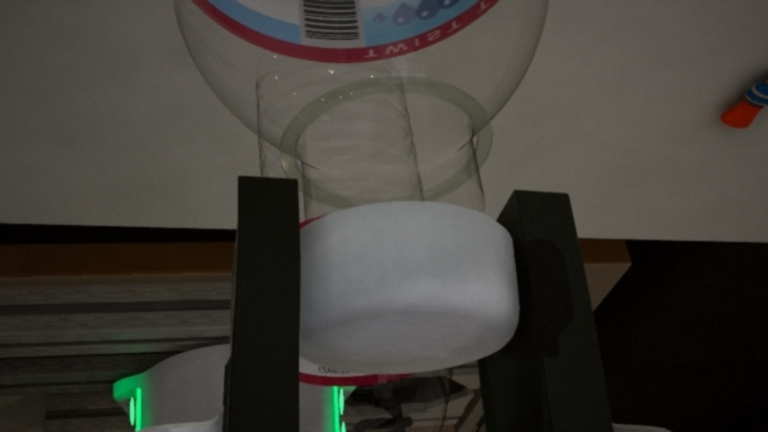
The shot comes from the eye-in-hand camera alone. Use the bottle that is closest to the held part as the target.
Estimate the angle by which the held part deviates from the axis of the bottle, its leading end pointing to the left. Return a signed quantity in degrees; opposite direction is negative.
-3
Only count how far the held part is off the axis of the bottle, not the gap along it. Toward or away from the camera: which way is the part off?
Away from the camera
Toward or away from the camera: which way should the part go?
Toward the camera
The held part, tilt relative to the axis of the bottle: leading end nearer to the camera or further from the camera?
nearer
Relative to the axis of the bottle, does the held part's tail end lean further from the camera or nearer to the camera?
further
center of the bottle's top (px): (395, 218)
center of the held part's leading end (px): (396, 253)
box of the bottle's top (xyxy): [304, 163, 485, 263]
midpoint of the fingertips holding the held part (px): (393, 228)
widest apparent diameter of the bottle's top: 182 px
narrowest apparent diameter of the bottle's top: 98 px
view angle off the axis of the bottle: 58°
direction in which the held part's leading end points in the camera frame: [-0.05, -0.89, 0.46]
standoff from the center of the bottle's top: 3.8 mm
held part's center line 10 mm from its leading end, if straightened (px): (406, 327)
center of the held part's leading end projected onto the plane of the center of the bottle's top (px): (393, 227)
